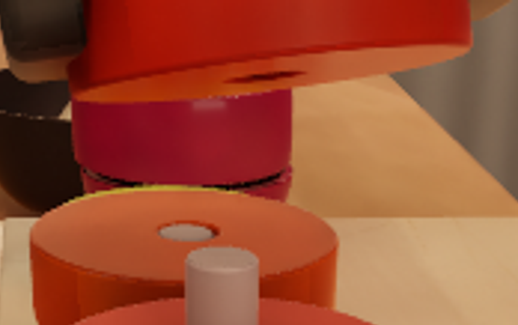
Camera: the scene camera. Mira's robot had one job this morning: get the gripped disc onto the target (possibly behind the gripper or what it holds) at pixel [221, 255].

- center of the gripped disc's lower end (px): (272, 76)
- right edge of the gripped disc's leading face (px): (471, 53)
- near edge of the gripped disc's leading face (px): (266, 58)
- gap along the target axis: 14.6 mm
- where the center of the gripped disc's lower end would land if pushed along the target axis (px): (269, 232)

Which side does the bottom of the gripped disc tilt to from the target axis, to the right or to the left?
right

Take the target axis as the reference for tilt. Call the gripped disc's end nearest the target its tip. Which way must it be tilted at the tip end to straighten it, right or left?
left

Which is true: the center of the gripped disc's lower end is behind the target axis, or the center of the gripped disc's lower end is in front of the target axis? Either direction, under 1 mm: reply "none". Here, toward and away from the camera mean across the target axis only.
behind

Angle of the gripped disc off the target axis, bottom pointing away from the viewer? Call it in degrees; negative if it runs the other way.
-16
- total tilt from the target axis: 18 degrees
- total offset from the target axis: 8.7 mm
